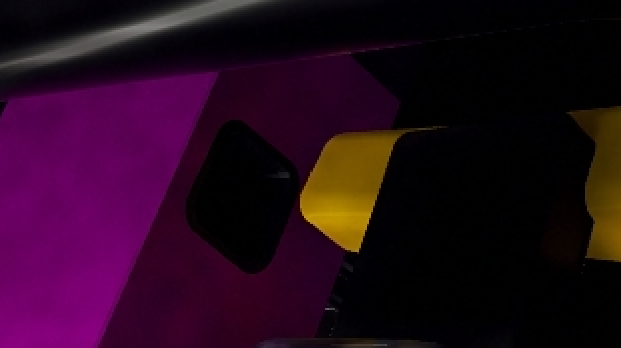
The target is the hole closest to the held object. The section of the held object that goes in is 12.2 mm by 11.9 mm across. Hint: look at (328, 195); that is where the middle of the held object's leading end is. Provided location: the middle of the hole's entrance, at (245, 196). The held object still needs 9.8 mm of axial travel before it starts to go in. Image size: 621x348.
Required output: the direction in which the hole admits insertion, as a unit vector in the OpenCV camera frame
[-0.70, 0.06, 0.71]
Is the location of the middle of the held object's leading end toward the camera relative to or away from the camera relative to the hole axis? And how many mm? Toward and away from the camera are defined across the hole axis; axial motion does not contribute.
Away, 4.2 mm
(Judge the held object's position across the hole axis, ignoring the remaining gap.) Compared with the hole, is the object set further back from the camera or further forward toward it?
Further back
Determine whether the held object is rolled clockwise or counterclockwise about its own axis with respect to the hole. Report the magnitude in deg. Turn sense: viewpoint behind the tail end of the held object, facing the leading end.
Clockwise, 2 degrees
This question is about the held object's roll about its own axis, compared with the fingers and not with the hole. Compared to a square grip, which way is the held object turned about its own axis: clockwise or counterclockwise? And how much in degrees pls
Clockwise, 2 degrees
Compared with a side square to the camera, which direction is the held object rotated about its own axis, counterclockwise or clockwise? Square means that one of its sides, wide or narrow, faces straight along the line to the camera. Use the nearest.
Clockwise
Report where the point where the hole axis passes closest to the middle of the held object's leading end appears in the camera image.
(302, 195)
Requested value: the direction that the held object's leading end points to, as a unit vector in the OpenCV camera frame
[-0.70, 0.06, 0.71]
